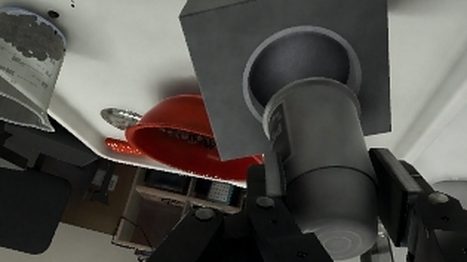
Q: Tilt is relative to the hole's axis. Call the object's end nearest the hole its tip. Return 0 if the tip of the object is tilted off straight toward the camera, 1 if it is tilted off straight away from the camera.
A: 0
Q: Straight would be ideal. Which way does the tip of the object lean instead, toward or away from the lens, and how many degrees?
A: Toward the lens, 10.4°
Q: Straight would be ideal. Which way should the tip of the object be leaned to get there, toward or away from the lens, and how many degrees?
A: Away from the lens, 10.4°
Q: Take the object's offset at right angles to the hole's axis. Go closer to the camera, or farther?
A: Closer.
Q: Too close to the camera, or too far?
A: Too far.
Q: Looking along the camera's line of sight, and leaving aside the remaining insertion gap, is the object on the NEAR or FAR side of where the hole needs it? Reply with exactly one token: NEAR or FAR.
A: FAR
